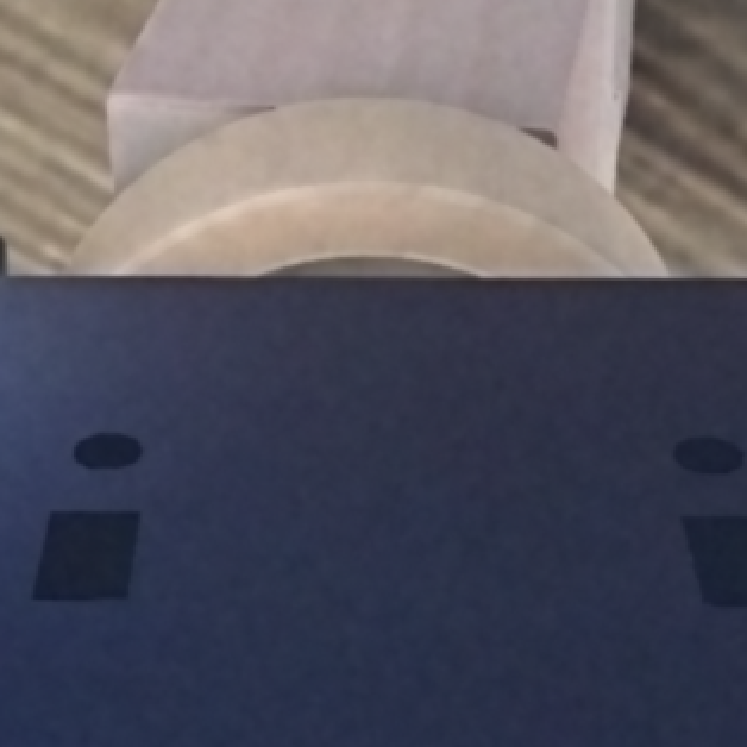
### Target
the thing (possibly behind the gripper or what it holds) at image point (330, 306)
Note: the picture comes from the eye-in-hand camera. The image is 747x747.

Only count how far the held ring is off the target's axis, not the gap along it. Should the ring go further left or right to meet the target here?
left

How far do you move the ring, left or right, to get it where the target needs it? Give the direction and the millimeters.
4 mm left

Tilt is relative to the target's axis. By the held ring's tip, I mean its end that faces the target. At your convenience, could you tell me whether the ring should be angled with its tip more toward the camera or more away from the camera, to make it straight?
Toward

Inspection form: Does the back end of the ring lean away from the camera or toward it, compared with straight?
The back end leans 14° toward the camera.

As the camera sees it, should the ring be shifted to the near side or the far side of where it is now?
the near side

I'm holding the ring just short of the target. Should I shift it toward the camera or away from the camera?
I should shift it toward the camera.

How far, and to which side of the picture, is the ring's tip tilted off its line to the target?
8° to the left

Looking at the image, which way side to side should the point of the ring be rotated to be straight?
Right
